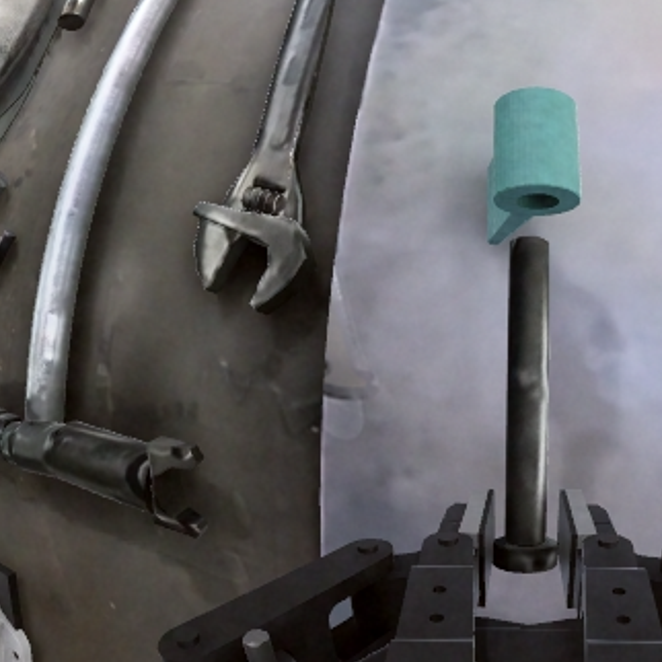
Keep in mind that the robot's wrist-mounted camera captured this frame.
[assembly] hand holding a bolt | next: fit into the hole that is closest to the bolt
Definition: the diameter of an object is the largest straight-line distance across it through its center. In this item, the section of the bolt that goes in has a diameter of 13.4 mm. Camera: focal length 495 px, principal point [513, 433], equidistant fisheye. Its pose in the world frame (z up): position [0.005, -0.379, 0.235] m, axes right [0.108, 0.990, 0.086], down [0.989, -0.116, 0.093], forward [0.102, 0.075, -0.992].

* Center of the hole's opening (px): [537, 201]
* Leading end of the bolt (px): [529, 242]
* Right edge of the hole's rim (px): [559, 201]
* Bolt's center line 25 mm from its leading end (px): [528, 314]
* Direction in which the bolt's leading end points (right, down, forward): [0.01, -1.00, -0.03]
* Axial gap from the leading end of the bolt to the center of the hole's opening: 15 mm
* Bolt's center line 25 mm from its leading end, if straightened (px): [530, 315]
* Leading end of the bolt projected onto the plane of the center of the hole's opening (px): [528, 199]

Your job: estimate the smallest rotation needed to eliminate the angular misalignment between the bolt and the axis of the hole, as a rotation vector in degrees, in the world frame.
[0, 4, 1]

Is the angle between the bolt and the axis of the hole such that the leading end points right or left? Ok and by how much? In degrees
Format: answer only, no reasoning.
1° right

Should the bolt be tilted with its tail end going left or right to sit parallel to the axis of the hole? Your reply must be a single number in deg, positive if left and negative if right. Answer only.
-1

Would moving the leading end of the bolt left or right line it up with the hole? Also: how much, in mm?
3 mm right

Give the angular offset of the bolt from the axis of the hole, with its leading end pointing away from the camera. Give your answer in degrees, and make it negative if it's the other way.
4

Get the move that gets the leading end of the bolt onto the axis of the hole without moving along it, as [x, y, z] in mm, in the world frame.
[0.3, 3.1, -1.6]

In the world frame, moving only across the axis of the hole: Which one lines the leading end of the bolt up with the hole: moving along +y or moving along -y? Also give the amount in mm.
3 mm +y

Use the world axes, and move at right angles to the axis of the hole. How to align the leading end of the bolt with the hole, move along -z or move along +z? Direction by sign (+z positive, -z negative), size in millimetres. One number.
-2

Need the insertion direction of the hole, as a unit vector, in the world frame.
[-0.99, 0.10, 0.00]
